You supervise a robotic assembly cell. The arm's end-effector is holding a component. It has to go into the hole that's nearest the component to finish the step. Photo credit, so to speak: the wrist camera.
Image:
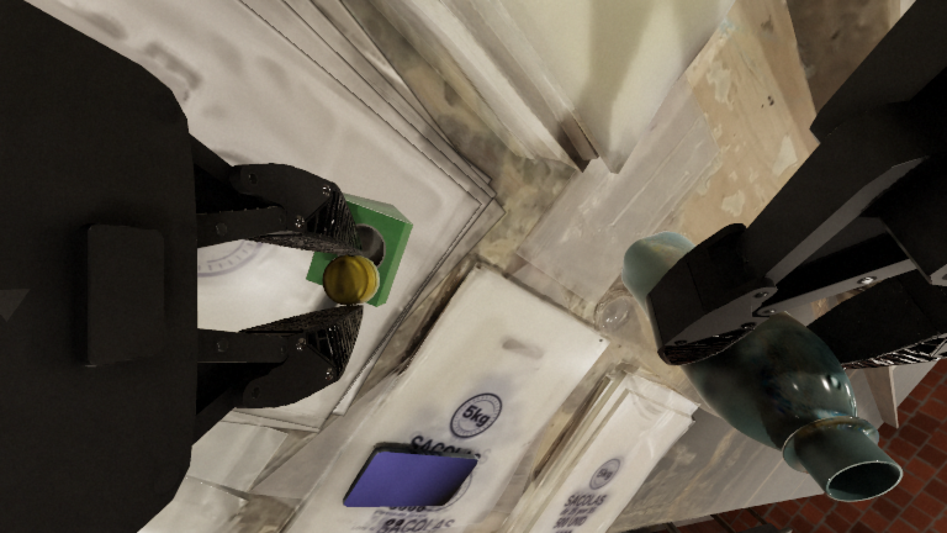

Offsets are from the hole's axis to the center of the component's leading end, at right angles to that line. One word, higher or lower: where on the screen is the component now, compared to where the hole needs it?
lower
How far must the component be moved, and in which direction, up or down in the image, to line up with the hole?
18 mm up
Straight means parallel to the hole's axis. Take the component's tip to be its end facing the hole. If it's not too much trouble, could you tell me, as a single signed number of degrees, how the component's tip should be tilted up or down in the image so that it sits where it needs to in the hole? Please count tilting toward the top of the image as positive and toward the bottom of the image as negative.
+5°
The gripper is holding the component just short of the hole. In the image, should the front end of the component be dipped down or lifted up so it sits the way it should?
up
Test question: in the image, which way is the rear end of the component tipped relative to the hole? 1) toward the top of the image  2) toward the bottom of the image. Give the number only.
1
